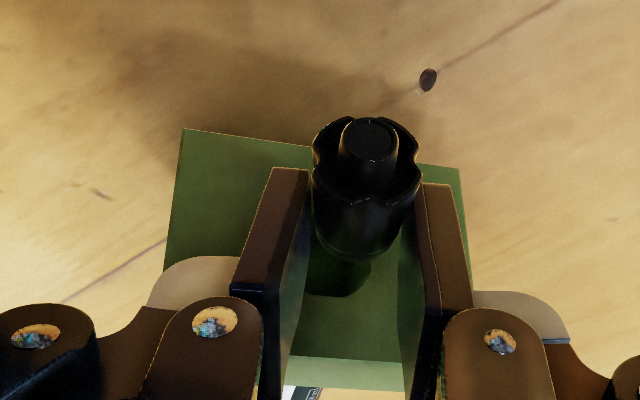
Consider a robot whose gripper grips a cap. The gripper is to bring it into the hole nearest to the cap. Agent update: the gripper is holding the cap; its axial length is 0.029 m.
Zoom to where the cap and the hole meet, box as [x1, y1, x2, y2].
[160, 60, 450, 350]
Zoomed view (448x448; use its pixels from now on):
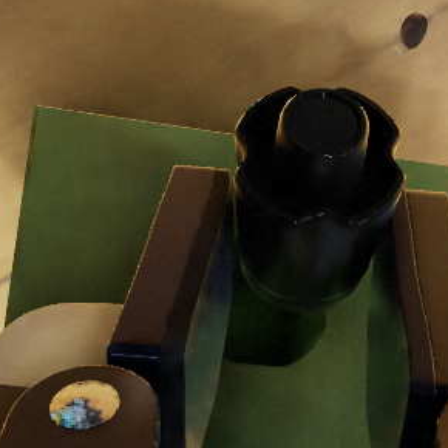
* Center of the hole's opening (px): (257, 296)
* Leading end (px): (301, 258)
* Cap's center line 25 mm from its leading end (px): (321, 142)
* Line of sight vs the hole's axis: 27°
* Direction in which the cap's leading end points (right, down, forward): [-0.03, 0.52, 0.85]
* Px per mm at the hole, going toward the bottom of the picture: 6.7
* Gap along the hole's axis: 14 mm
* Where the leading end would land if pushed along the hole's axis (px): (272, 299)
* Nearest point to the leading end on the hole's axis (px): (285, 255)

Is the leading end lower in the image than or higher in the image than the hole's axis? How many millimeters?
0 mm

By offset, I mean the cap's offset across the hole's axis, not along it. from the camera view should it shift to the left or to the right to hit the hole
to the left

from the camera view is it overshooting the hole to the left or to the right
to the right

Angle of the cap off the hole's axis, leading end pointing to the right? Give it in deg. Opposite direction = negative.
13

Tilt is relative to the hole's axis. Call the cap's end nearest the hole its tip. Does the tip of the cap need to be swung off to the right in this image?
No.

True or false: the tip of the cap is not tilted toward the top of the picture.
True

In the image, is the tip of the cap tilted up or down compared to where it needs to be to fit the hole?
down
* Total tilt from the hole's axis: 13°
